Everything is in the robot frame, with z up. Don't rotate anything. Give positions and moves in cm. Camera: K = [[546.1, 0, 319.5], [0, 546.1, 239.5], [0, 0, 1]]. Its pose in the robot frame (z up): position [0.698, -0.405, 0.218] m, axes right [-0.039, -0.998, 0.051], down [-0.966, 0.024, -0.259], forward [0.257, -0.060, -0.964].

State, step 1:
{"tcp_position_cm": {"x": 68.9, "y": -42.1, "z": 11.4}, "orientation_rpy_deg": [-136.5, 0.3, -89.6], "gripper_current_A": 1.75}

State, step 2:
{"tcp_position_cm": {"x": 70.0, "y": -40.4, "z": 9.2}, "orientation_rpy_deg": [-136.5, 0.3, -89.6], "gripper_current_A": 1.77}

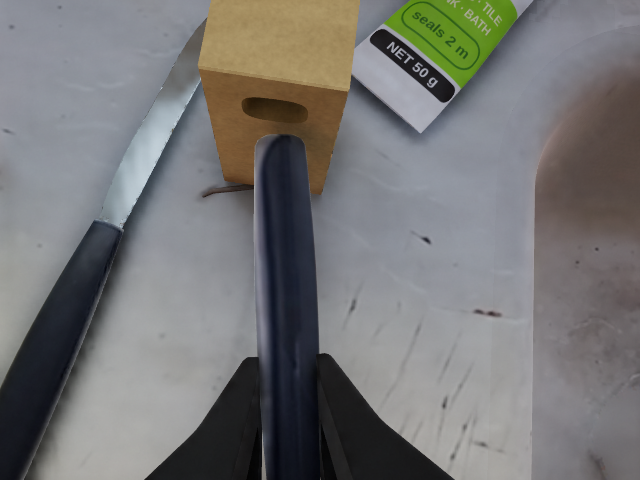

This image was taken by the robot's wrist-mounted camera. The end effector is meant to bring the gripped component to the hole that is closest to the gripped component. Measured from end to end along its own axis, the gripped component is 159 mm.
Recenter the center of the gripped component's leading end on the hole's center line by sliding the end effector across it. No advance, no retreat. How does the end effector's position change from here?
{"x": 0.0, "y": 0.2, "z": 0.5}
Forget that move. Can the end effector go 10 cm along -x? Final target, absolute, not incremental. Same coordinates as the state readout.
{"x": 60.0, "y": -40.4, "z": 9.2}
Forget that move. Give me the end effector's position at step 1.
{"x": 68.9, "y": -42.1, "z": 11.4}
